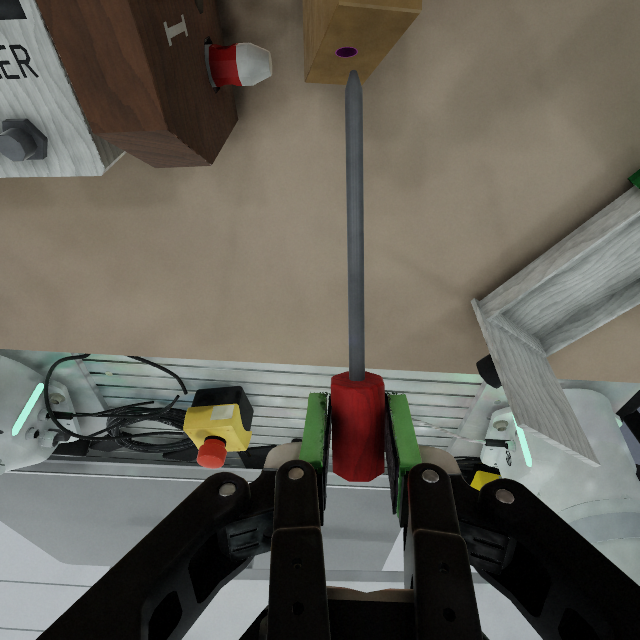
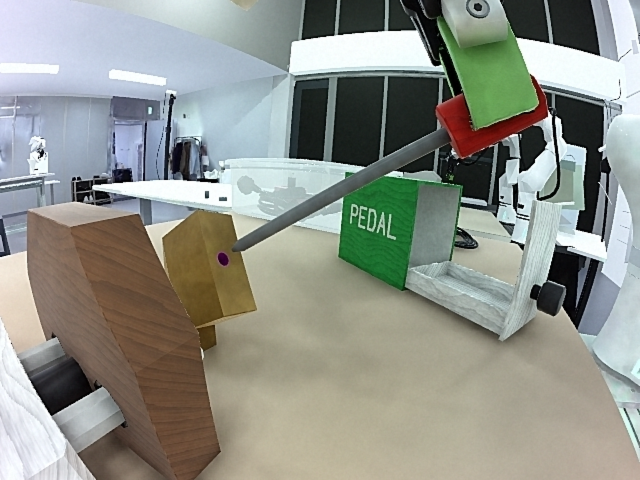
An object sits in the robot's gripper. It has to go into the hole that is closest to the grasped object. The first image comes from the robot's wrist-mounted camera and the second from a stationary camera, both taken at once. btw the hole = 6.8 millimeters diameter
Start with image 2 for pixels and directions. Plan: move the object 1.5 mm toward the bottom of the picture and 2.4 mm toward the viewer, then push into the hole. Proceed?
Yes. It's already straight, so go ahead.
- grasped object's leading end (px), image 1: (353, 70)
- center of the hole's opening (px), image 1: (346, 52)
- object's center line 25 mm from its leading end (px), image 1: (354, 151)
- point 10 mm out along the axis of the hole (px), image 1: (346, 85)
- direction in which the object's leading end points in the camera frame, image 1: [-0.03, -0.98, -0.18]
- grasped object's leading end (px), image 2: (232, 250)
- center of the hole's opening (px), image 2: (223, 259)
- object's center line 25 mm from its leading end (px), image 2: (270, 228)
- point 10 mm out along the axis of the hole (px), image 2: (236, 251)
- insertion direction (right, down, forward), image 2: [-0.82, 0.38, 0.43]
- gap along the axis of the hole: 6.3 mm
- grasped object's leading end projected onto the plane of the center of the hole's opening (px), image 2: (224, 254)
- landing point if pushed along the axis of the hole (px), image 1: (353, 49)
